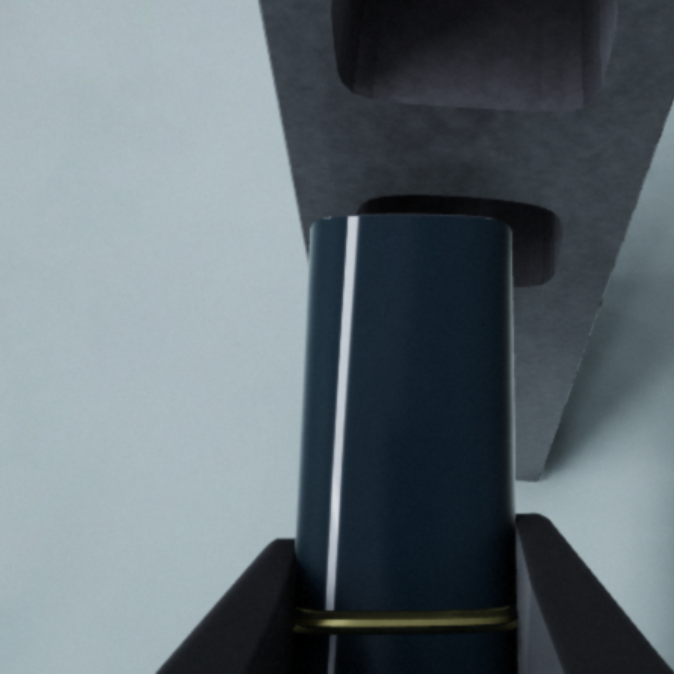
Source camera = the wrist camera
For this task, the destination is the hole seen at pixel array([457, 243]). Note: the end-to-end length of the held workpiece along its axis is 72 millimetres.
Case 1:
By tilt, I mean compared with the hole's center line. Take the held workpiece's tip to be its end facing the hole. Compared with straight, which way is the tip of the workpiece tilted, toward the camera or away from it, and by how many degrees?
Toward the camera, 14.4°

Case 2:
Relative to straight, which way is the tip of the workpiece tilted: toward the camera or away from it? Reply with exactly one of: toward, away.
toward

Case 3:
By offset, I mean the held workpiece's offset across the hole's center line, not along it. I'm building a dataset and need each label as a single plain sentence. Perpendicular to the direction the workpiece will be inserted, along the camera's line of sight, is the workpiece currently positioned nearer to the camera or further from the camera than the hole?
It is positioned nearer to the camera.

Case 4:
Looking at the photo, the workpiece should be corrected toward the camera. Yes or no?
No

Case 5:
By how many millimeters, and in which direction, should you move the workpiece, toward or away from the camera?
13.3 mm away from the camera

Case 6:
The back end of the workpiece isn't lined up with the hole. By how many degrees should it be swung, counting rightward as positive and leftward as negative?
-3.5°

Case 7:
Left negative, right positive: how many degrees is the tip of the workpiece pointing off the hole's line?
-3.5°

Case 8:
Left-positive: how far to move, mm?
-5.3 mm

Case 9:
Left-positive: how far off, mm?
5.3 mm
